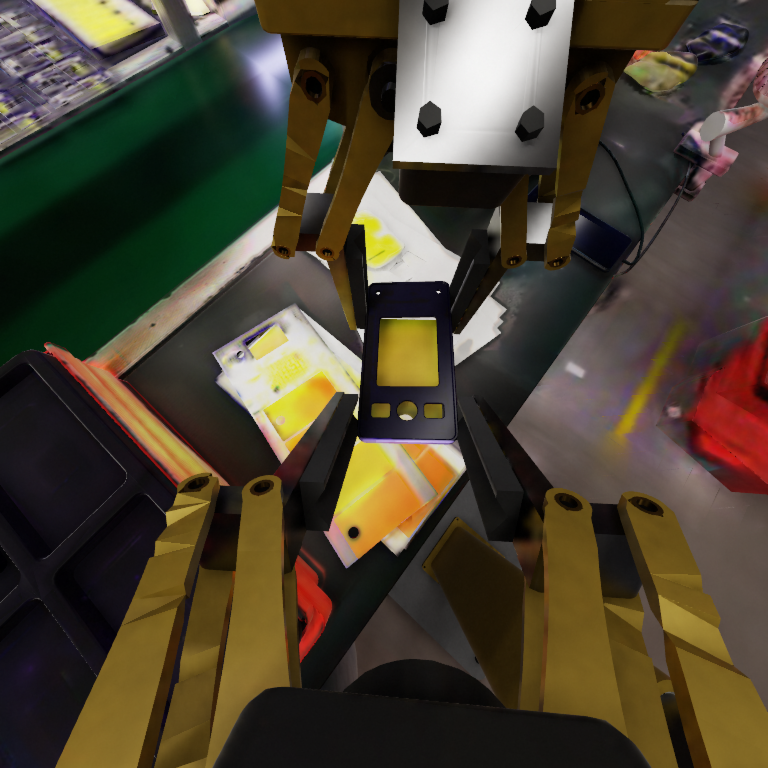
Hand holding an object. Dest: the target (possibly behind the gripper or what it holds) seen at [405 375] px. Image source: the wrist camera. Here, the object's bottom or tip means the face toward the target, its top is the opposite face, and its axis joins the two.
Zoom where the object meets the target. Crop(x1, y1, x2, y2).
crop(270, 220, 570, 520)
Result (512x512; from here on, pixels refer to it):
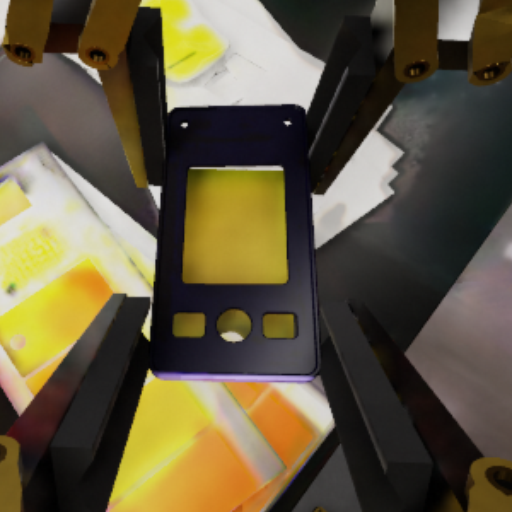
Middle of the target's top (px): (231, 266)
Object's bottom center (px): (234, 233)
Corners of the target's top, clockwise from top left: (174, 167), (290, 170), (296, 378), (164, 374)
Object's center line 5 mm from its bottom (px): (234, 226)
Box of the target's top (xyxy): [164, 167, 296, 378]
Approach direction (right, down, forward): [-0.01, 0.29, 0.96]
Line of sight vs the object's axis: 27.7 deg
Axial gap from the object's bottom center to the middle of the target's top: 11.6 mm
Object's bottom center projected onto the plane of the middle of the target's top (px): (232, 245)
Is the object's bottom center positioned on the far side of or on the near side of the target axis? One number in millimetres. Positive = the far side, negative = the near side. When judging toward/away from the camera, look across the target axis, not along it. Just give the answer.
7.9
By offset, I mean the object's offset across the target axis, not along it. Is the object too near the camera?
No
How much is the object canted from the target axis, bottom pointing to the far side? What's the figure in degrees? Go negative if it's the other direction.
-4.3
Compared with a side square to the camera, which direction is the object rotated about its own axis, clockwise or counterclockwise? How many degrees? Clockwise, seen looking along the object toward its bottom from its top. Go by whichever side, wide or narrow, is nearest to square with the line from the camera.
Counterclockwise, 0.5 deg
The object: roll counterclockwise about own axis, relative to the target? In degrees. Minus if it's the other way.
-0.4
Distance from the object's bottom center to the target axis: 8.1 mm
